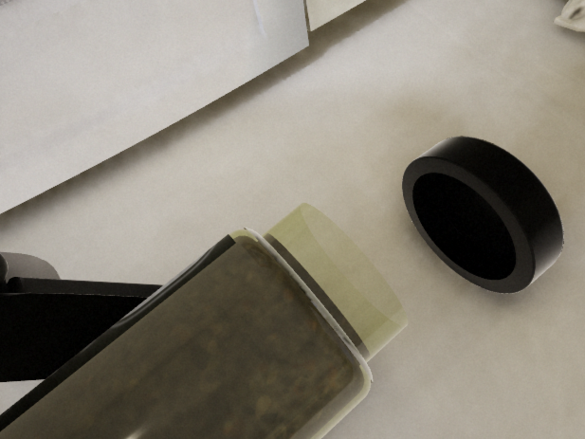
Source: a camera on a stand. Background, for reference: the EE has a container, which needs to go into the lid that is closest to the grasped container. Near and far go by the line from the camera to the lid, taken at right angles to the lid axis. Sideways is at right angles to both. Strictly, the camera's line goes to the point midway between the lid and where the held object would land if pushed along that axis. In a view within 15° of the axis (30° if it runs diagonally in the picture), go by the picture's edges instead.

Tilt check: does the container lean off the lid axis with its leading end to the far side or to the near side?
Near side
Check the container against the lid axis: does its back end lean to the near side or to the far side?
Far side
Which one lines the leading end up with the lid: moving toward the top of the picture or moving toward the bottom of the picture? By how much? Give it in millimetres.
Down, 9 mm
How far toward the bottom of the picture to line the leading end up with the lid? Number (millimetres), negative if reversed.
9
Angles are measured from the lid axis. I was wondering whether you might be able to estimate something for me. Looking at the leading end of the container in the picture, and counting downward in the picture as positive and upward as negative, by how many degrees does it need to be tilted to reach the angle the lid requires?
+4°
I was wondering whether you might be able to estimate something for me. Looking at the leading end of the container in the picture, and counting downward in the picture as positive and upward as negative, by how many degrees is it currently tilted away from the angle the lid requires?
-4°
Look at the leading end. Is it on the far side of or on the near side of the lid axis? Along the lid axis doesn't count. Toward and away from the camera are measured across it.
Near side
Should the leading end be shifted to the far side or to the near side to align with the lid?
Far side
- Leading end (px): (350, 264)
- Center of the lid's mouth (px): (458, 227)
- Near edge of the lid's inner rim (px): (491, 205)
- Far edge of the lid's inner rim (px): (434, 243)
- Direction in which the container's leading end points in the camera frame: [0.77, -0.62, 0.17]
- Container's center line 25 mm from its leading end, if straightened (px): (256, 333)
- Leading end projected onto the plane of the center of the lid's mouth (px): (464, 179)
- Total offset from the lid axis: 19 mm
